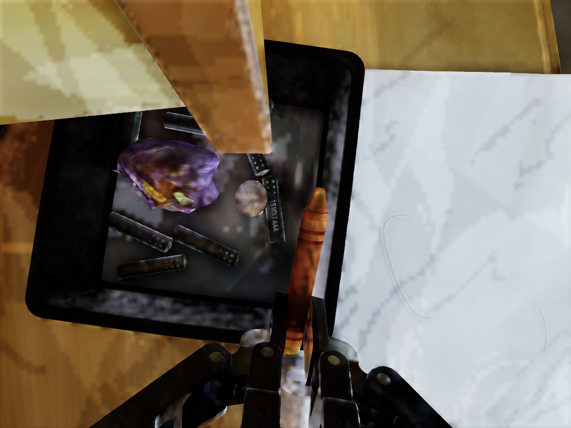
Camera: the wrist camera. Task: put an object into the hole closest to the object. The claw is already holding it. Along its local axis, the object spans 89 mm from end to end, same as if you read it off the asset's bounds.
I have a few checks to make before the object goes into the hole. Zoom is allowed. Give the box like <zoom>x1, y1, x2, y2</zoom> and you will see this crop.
<zoom>220, 250, 360, 390</zoom>
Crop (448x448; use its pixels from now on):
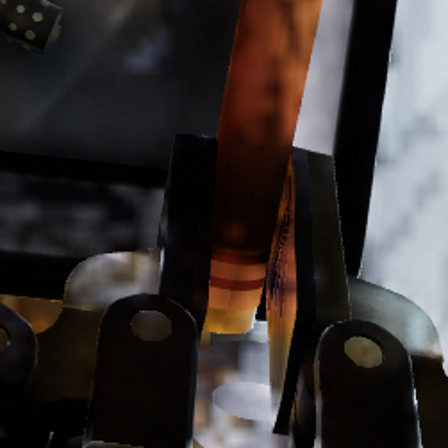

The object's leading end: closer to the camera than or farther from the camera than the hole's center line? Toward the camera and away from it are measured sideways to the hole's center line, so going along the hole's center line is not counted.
farther

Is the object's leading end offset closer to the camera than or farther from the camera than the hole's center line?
farther

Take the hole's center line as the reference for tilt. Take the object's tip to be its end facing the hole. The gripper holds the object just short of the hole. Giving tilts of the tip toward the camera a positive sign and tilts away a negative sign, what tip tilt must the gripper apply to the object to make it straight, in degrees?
-6°

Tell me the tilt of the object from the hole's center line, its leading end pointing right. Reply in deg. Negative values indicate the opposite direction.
0

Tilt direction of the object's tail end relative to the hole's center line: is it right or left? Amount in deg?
0 degrees

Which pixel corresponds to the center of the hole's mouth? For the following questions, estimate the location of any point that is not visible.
(253, 400)

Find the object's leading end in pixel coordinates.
(218, 324)

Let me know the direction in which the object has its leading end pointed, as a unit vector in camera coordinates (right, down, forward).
[-0.16, 0.92, 0.35]

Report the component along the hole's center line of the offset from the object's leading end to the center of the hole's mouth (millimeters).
13 mm

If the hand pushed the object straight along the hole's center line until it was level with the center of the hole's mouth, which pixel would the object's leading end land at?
(207, 382)
